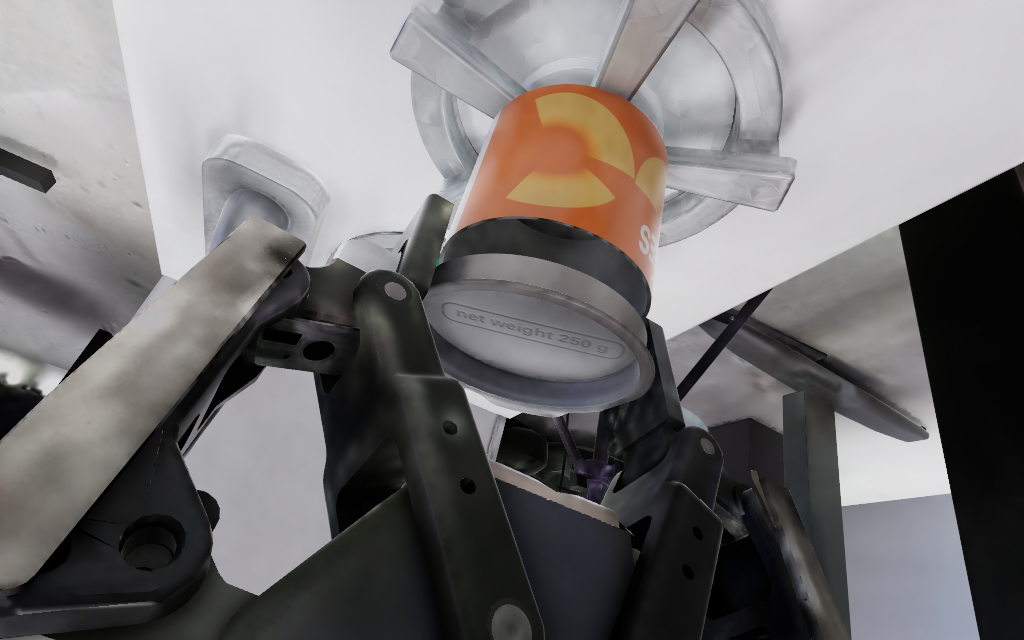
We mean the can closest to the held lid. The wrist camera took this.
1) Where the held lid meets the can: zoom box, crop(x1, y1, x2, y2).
crop(300, 0, 790, 490)
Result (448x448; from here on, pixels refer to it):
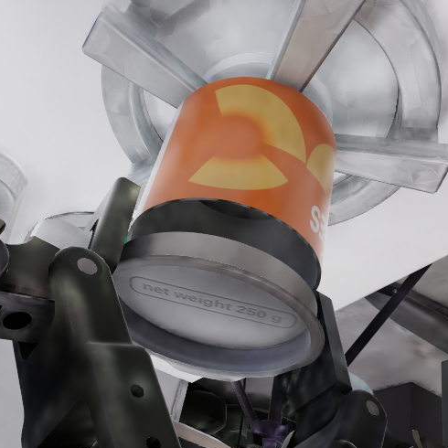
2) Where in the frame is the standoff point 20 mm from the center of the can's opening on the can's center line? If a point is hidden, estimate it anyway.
(208, 317)
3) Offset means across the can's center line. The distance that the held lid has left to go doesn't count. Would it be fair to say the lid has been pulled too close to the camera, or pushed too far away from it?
pulled
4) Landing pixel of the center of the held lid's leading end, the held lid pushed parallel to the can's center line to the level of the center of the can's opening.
(224, 242)
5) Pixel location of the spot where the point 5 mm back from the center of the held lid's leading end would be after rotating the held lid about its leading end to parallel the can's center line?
(205, 313)
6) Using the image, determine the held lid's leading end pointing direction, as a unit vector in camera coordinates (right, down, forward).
[0.23, -0.84, 0.49]
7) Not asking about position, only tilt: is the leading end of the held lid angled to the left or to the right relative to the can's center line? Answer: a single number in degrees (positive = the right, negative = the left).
0
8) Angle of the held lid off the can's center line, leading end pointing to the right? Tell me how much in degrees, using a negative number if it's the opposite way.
0
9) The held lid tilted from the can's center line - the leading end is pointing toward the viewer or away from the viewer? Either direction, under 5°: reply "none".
none
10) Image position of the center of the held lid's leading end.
(209, 298)
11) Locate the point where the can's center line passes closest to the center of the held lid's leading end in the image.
(207, 319)
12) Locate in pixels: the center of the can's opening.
(221, 265)
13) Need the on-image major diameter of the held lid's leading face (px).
214 px
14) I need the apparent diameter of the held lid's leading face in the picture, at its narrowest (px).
106 px
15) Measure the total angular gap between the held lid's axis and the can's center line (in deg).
1°
